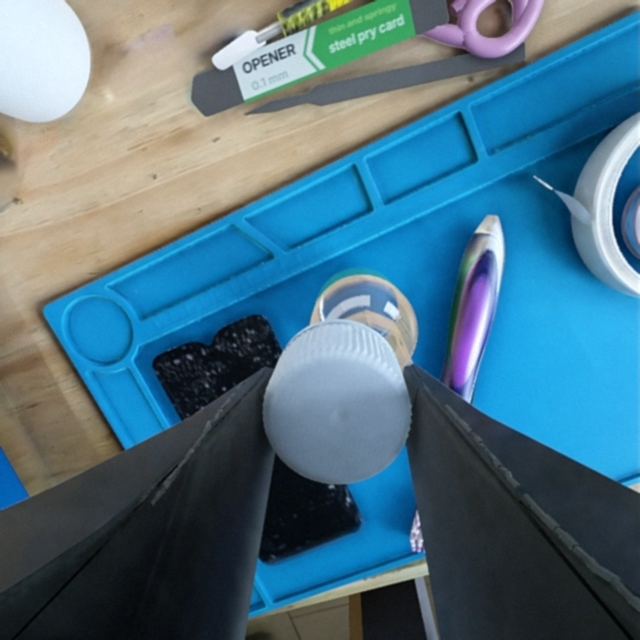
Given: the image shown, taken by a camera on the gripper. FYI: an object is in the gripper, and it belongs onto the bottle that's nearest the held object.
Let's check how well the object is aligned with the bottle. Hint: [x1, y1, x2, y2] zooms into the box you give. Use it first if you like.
[180, 210, 450, 480]
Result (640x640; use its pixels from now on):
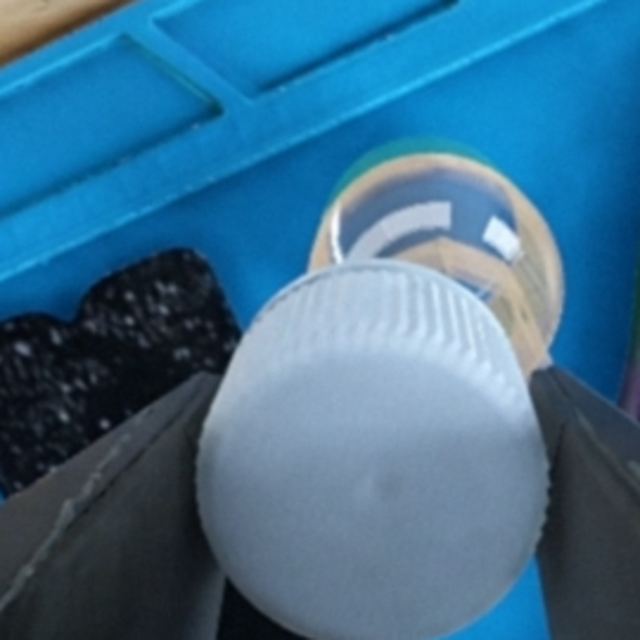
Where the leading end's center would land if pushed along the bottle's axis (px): (375, 337)
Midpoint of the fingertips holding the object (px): (372, 357)
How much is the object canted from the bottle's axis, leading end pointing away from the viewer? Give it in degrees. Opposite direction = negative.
-1
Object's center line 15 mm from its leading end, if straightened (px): (374, 454)
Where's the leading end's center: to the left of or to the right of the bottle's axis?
Left
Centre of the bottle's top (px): (450, 363)
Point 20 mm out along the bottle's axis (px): (463, 419)
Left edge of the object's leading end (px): (232, 411)
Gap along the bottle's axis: 22.9 mm
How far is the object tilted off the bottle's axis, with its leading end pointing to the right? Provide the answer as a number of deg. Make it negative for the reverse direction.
+1
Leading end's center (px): (375, 398)
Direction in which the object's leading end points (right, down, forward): [0.06, -0.24, 0.97]
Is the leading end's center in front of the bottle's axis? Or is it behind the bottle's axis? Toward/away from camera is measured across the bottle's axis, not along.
In front
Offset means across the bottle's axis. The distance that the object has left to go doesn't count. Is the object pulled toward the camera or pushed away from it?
pulled
